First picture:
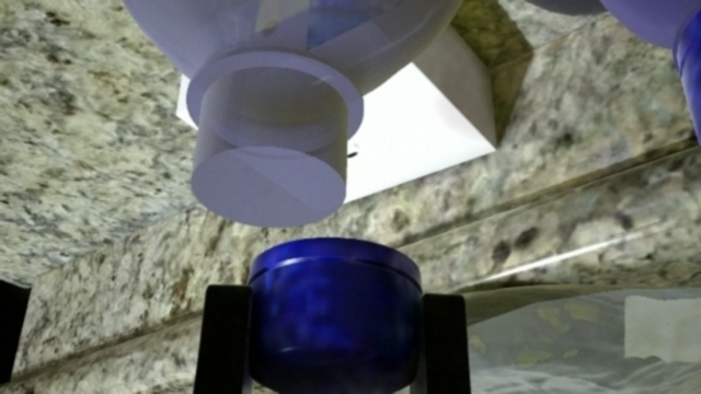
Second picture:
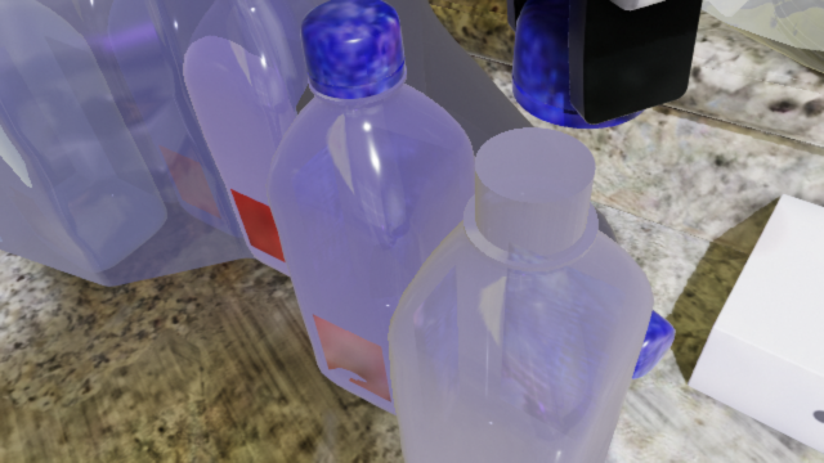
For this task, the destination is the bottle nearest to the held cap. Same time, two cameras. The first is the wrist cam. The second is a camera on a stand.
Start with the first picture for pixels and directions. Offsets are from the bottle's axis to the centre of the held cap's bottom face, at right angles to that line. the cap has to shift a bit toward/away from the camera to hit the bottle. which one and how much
toward, 15.1 mm

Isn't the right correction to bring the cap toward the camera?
Yes

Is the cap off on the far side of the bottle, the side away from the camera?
Yes

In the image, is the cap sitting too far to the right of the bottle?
Yes

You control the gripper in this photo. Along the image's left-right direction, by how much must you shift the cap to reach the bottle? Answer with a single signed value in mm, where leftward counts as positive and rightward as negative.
+12.2 mm
